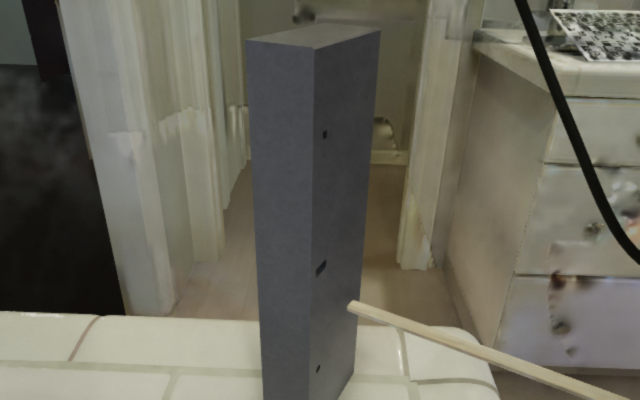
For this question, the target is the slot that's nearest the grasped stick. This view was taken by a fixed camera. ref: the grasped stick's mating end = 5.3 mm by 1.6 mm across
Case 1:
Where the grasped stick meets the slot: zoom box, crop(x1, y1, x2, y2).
crop(300, 220, 480, 400)
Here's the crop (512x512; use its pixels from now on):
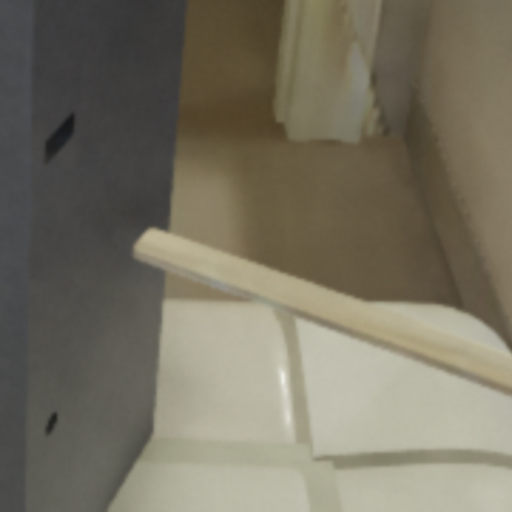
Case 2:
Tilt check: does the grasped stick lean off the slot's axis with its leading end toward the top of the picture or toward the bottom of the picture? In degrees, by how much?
Up, 1 deg
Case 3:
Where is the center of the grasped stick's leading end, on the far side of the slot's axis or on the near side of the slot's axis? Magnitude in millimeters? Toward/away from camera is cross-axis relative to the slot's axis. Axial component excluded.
Far side, 5.1 mm
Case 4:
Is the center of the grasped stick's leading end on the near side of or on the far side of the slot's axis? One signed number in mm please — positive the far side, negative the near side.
5.1
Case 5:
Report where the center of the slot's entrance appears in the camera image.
[59, 138]
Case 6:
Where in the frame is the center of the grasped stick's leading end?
[140, 241]
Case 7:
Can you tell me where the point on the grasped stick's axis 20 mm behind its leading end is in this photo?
[316, 309]
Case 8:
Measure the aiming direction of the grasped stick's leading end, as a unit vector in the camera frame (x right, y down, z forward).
[-0.87, -0.25, 0.41]
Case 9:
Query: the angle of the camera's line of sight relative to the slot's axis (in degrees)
68 deg
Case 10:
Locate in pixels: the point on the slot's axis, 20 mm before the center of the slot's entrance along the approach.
[229, 196]
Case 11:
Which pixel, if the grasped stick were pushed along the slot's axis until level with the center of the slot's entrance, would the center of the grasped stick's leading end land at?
[53, 209]
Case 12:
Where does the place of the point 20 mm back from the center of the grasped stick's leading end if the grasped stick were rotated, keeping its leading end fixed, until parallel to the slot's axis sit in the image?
[317, 306]
